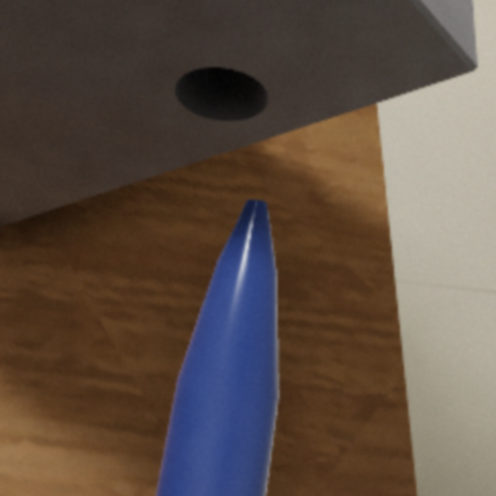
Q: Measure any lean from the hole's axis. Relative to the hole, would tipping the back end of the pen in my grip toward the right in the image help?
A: Yes

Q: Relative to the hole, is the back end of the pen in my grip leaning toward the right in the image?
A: No

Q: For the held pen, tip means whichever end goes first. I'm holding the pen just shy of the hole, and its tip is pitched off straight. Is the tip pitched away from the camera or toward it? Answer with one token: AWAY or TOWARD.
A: TOWARD

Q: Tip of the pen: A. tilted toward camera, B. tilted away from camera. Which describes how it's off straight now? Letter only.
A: A

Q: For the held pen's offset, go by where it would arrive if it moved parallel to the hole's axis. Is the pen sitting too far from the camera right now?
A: No

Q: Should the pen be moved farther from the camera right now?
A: Yes

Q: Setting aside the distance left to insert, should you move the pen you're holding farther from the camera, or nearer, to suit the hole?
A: Farther

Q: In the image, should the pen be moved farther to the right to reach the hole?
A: No

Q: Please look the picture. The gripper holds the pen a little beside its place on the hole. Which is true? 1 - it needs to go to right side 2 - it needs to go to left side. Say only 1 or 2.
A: 2
